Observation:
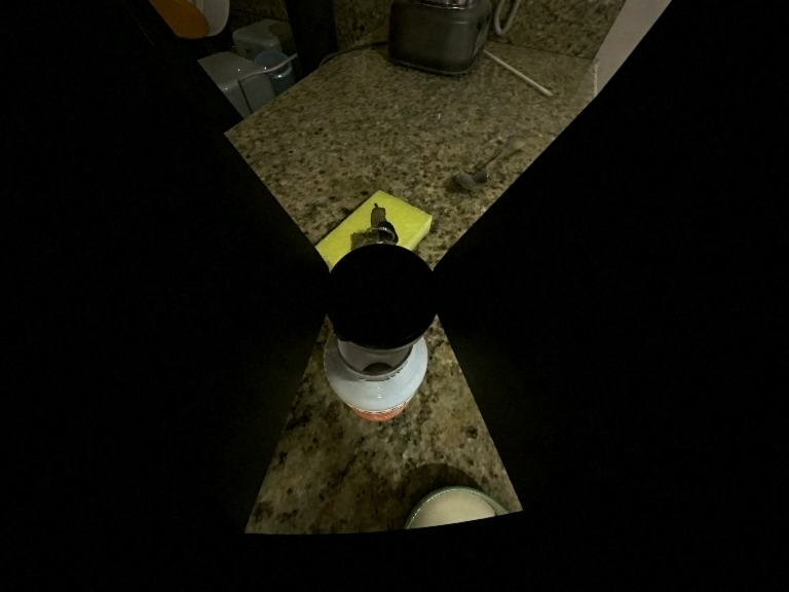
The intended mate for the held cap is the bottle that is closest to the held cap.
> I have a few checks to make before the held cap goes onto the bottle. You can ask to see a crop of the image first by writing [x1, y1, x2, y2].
[310, 240, 480, 410]
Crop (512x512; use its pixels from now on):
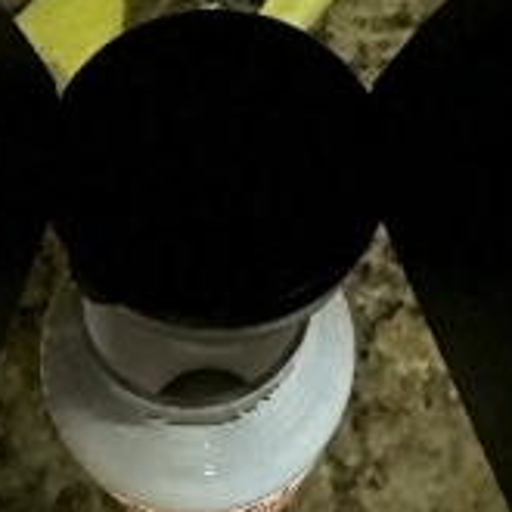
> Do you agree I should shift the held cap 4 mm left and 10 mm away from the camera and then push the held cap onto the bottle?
Not yet. That move goes the wrong way. Swing the held cap's rear end 6.3° away from the camera, pivoting on its bottom. Shift the held cap 4 mm left and 10 mm towards the camera. Then push it straight on.
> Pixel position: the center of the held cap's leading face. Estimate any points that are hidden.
[217, 193]
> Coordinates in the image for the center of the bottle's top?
[194, 286]
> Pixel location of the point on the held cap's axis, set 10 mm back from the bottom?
[217, 162]
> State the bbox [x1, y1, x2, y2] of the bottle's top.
[74, 182, 313, 410]
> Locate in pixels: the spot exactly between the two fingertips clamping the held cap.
[206, 118]
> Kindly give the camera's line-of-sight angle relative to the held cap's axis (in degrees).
21.5°
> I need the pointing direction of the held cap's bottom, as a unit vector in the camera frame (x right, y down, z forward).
[-0.05, 0.40, 0.92]
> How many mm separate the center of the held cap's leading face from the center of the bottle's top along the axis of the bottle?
7 mm
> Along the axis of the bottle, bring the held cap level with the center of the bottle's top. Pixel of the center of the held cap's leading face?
[217, 215]
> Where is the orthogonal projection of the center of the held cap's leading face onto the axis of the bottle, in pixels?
[192, 266]
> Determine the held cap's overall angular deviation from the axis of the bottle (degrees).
6.3°
